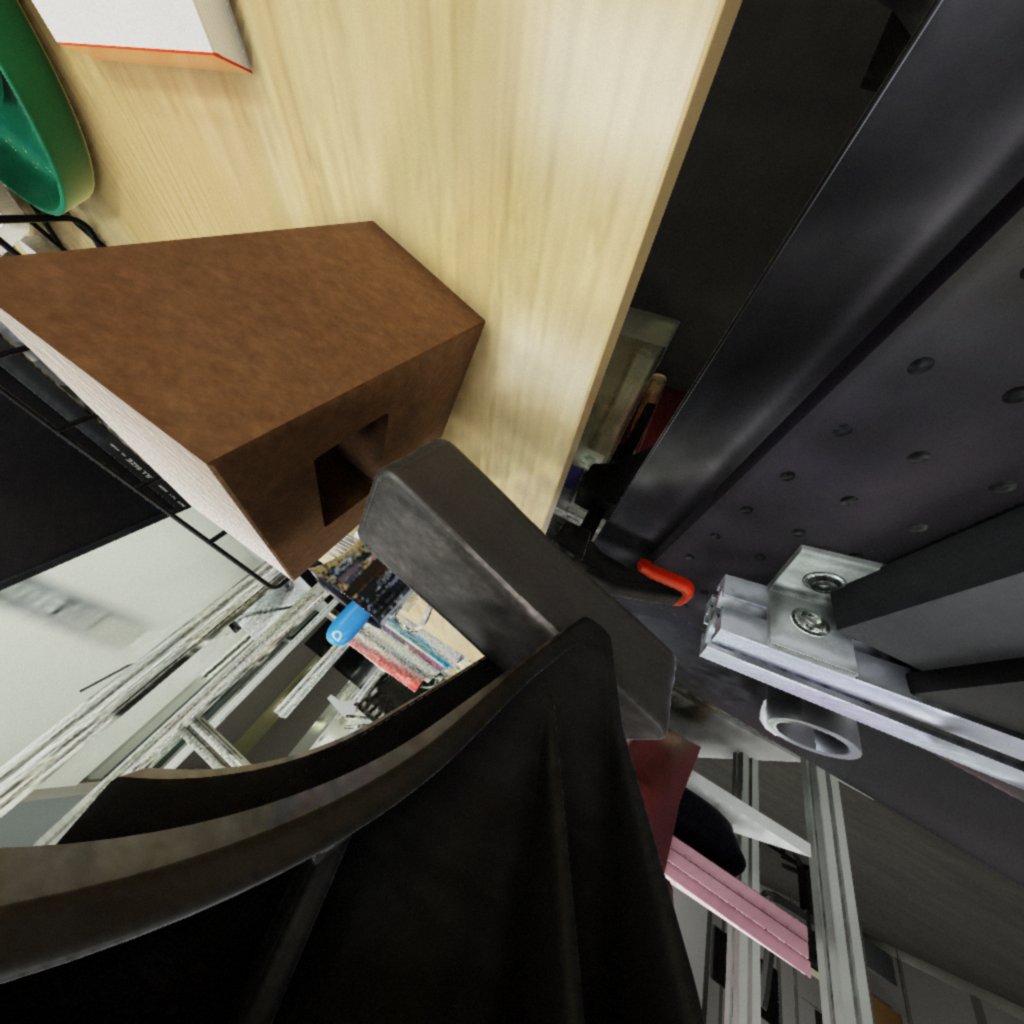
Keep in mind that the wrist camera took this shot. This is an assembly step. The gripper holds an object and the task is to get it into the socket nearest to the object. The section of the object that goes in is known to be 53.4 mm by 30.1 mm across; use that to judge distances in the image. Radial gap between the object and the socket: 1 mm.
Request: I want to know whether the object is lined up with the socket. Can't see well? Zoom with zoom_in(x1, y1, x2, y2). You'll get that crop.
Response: zoom_in(170, 260, 730, 820)
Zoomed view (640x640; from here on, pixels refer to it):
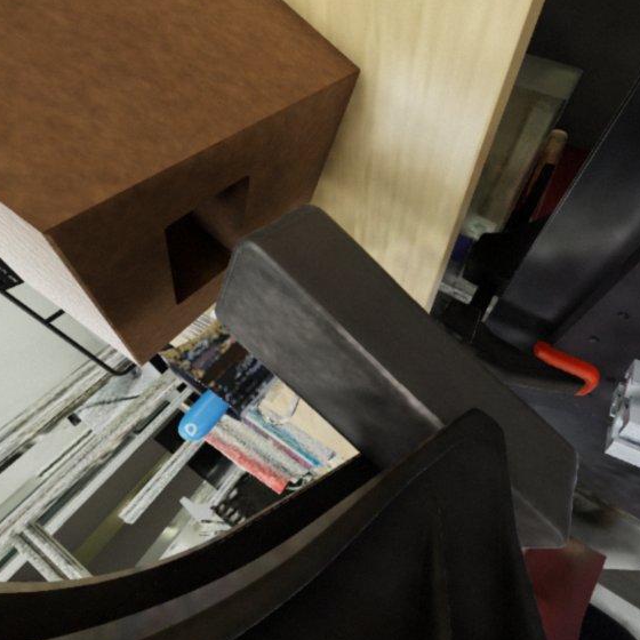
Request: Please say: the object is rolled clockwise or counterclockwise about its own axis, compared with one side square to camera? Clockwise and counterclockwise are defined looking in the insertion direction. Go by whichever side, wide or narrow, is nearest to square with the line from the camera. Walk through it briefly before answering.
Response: Across its leading end, its midline runs from (219, 279) to (284, 240)
Square to the camera, that would run from (221, 288) to (286, 229)
So it's rolled about 34° clockwise
=> Clockwise
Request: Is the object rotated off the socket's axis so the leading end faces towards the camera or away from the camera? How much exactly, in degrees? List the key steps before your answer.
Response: If it were straight, the object would be seen about 75° from end-on
It's seen about 72° from end-on
Its tail end leans 75 - 72 = 3° towards the camera, so its leading end points away from the camera
=> Away, 3°
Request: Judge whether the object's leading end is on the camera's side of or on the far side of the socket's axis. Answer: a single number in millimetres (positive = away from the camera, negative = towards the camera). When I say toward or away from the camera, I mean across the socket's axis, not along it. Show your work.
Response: Leading end at (254, 258), socket at (210, 248)
Gap along the axis ≈ 14.5 mm
Pushed straight in, it lands at (220, 231)
Its miss has a component of 4.3 px towards the camera
Scale that way ≈ 1.15 px/mm
Offset = 4.3 / 1.15 = 3.7 mm
=> -3.7
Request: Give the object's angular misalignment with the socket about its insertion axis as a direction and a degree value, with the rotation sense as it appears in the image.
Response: clockwise 10 deg
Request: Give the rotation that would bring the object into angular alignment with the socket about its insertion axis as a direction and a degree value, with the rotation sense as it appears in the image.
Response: anticlockwise 10 deg
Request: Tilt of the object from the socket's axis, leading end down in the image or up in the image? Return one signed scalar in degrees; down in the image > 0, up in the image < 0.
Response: -5
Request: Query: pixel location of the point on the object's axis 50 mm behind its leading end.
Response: (359, 357)
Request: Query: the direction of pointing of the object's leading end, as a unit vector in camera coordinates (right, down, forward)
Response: [-0.72, -0.69, -0.02]
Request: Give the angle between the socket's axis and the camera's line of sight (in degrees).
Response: 69°
